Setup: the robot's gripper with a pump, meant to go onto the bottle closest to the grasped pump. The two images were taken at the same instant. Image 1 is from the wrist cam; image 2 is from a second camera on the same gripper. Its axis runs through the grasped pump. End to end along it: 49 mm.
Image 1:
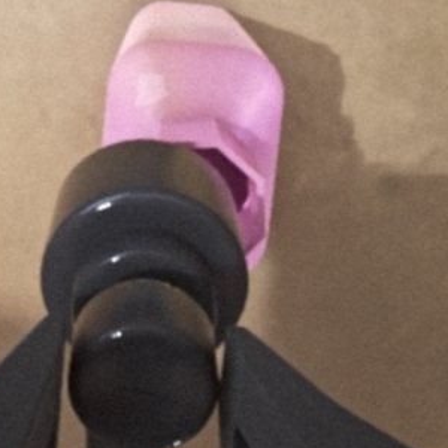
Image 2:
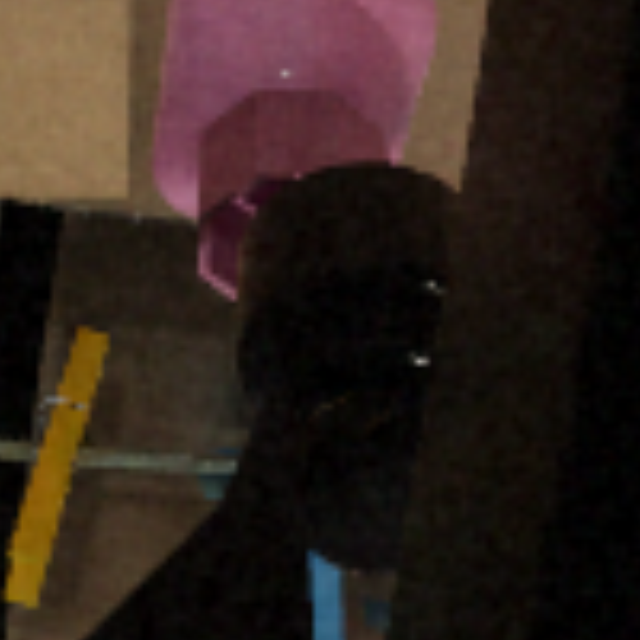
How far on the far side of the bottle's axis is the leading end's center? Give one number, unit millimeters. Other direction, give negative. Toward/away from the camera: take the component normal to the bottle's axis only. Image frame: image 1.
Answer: +1.3
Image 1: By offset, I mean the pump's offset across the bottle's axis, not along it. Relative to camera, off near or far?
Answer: Far
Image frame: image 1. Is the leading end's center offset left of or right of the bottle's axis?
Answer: left
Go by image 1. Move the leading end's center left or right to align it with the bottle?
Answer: right
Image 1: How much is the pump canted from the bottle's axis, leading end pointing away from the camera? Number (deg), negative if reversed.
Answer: -7
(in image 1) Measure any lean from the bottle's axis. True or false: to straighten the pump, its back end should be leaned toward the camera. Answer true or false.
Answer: true
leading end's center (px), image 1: (144,224)
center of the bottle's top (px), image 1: (193,210)
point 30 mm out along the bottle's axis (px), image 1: (200,272)
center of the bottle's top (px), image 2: (294,248)
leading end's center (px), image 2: (363,264)
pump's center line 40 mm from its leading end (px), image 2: (383,467)
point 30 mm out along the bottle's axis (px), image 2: (300,410)
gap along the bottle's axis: 4.2 mm
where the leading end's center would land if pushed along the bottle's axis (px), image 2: (361,244)
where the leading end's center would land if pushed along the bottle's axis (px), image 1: (144,217)
